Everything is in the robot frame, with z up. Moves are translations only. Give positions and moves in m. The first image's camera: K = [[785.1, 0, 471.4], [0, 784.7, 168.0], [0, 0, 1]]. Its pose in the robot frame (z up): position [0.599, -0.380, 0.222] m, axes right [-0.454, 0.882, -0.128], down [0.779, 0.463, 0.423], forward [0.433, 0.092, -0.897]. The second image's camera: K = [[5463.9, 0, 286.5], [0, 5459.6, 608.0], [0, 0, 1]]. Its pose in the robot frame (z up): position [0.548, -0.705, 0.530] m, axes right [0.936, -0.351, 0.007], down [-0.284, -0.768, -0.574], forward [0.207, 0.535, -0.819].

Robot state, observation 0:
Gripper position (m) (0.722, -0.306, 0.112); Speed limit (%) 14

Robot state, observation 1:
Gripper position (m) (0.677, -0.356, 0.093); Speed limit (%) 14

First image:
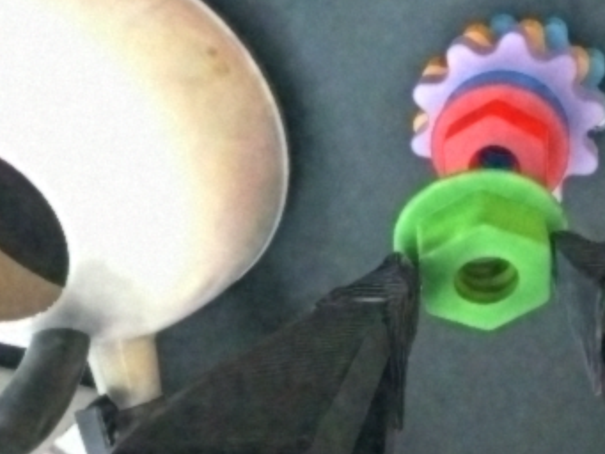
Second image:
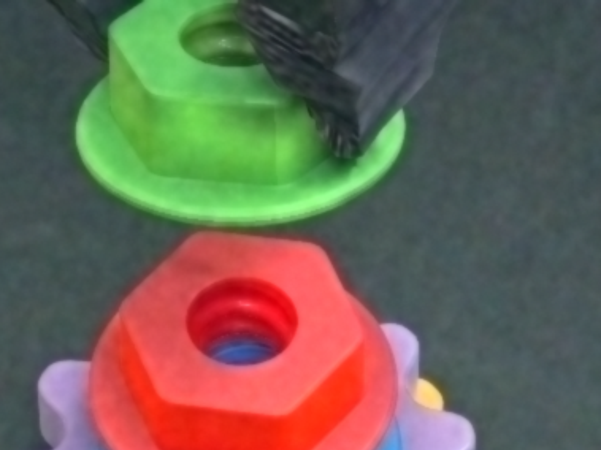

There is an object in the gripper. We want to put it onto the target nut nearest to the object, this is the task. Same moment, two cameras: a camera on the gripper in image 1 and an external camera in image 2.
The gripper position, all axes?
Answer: (0.677, -0.356, 0.093)

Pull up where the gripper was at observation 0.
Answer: (0.722, -0.306, 0.112)

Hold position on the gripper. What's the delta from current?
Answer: (0.000, 0.000, 0.000)
